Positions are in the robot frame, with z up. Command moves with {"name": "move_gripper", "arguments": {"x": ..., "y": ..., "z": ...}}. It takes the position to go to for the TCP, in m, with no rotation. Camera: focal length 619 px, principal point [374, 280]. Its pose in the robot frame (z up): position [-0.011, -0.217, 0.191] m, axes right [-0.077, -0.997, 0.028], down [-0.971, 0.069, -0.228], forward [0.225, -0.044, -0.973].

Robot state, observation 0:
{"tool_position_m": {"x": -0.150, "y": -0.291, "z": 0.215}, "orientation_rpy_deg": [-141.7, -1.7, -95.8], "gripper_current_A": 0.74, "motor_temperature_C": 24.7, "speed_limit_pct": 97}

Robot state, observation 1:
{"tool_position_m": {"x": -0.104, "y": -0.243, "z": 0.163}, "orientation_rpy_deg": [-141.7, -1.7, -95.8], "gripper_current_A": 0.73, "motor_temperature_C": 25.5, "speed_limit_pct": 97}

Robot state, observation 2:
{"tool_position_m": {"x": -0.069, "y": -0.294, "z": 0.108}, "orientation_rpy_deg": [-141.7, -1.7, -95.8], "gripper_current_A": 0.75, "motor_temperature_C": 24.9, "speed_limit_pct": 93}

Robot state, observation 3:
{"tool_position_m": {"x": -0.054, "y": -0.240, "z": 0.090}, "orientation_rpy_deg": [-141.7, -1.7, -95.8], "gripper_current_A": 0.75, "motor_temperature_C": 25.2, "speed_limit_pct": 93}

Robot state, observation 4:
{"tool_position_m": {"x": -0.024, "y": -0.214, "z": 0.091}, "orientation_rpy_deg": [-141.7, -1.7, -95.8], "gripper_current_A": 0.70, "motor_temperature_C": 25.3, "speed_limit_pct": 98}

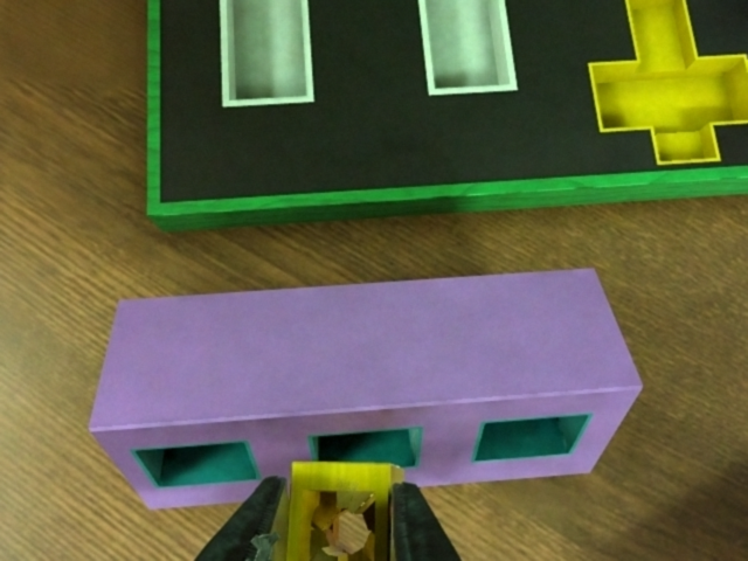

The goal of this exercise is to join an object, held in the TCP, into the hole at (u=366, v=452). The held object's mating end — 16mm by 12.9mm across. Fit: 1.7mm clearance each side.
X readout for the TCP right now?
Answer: -0.024
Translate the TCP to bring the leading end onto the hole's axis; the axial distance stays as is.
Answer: {"name": "move_gripper", "arguments": {"x": -0.030, "y": -0.217, "z": 0.079}}
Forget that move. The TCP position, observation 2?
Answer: {"x": -0.069, "y": -0.294, "z": 0.108}
